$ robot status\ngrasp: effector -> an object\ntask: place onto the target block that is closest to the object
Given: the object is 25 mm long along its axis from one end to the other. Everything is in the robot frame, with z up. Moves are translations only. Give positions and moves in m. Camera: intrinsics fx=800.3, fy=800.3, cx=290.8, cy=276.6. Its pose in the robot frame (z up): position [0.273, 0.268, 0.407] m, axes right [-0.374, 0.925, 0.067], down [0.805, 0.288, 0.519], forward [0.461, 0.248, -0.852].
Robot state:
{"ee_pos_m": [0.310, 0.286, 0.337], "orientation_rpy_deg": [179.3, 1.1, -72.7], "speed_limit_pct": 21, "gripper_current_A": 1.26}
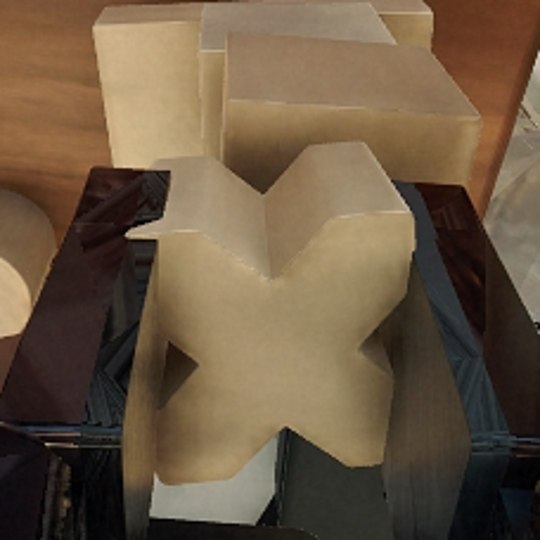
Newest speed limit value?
21%
